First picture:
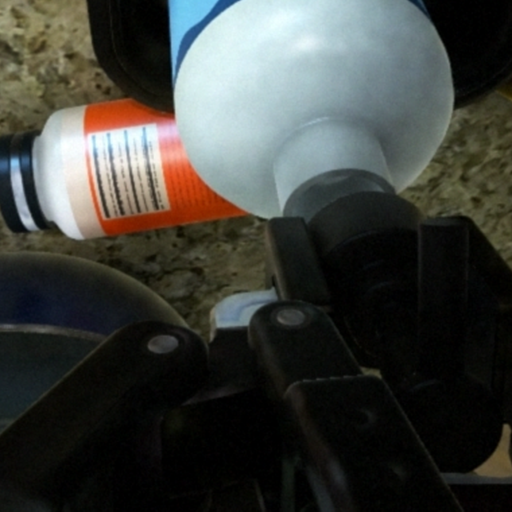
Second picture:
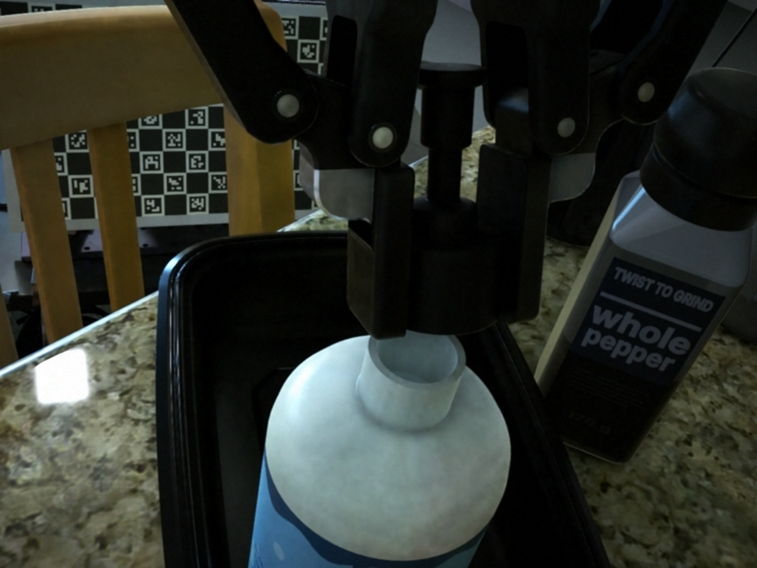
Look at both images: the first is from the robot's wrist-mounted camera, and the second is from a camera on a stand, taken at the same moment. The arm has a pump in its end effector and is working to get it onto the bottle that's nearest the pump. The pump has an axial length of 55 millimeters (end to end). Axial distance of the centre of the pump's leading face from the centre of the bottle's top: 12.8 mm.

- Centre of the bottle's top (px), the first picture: (340, 212)
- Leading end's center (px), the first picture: (366, 255)
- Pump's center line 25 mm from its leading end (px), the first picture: (395, 320)
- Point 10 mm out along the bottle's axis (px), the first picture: (349, 247)
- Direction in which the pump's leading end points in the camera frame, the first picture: [0.00, -0.28, 0.96]
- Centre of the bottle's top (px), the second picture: (417, 351)
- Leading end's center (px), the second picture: (439, 311)
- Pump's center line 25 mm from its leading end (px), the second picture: (443, 207)
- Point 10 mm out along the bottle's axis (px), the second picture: (426, 321)
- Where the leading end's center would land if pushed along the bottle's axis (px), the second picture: (427, 348)
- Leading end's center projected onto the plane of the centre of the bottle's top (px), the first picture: (353, 210)
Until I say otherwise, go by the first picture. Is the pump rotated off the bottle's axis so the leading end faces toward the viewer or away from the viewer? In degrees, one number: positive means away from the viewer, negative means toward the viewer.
22
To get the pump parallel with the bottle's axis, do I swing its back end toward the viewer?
No
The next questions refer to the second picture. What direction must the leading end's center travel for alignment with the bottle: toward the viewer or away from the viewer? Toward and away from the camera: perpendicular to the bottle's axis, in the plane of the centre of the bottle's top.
Toward
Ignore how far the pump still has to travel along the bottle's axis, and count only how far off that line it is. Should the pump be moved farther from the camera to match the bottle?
No
